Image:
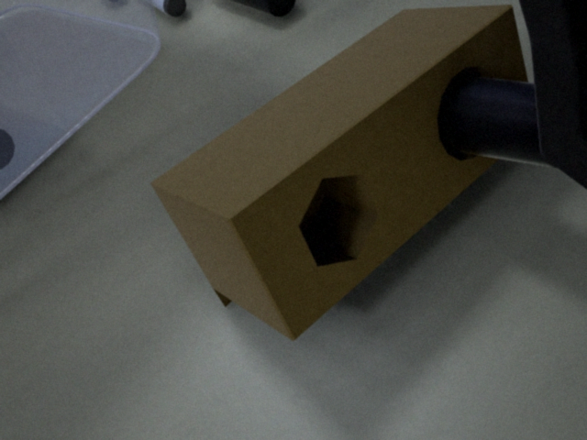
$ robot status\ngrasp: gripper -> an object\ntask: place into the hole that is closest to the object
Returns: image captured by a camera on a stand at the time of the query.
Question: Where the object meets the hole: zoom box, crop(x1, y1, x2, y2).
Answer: crop(397, 20, 587, 210)
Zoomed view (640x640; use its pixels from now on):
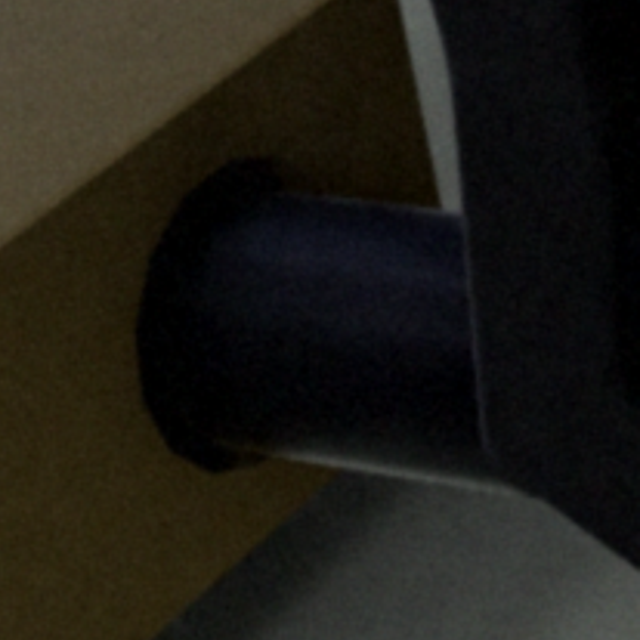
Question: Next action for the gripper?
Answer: It's lined up and straight, so push it straight in.
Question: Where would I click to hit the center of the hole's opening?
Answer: (245, 316)
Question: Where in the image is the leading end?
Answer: (246, 320)
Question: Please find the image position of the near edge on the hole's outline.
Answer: (138, 303)
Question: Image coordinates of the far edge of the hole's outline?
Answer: (343, 329)
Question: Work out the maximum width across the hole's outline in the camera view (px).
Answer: 317 px
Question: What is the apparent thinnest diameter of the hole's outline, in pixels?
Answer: 202 px
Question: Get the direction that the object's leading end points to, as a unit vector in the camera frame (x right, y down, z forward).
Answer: [-0.57, -0.24, 0.79]
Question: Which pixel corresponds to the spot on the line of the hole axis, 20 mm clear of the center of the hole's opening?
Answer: (488, 347)
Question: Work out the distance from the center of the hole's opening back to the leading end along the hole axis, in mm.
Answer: 0 mm
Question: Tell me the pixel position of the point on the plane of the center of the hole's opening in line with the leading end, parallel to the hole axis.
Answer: (242, 319)
